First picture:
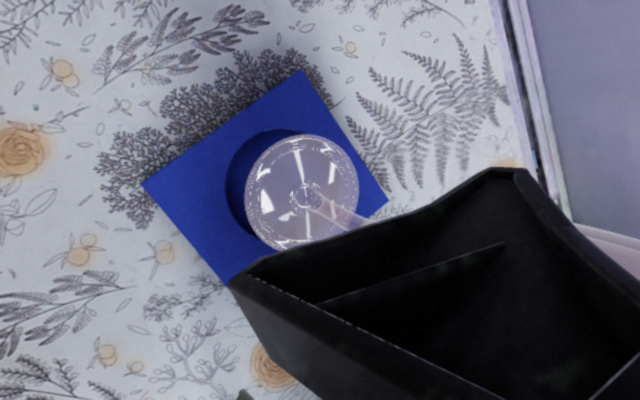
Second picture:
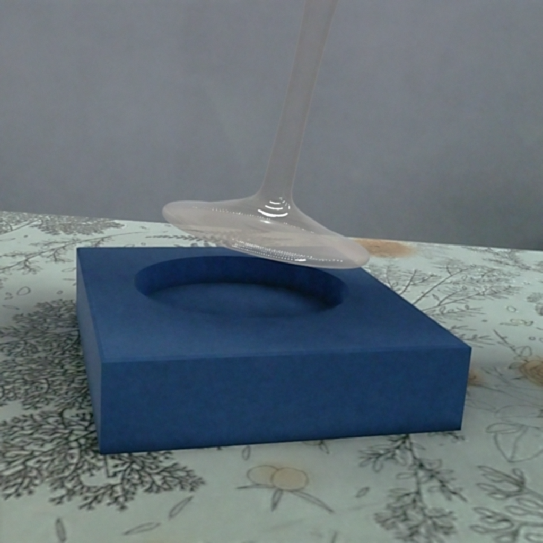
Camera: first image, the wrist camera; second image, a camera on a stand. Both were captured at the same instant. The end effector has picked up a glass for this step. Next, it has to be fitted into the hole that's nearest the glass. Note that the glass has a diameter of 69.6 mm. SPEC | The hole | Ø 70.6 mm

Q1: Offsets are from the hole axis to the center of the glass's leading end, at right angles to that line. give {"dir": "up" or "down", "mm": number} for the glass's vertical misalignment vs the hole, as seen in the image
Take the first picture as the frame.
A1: {"dir": "down", "mm": 4.3}

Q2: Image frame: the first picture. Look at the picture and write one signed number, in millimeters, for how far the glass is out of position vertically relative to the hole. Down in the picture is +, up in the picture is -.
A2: +4.3 mm

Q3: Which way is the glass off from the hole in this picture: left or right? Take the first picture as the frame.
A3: right

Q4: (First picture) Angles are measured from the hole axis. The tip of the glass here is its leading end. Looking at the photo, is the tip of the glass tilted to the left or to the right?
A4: To the left.

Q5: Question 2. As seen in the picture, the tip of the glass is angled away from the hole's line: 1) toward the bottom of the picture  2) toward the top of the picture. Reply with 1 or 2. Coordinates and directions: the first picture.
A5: 2
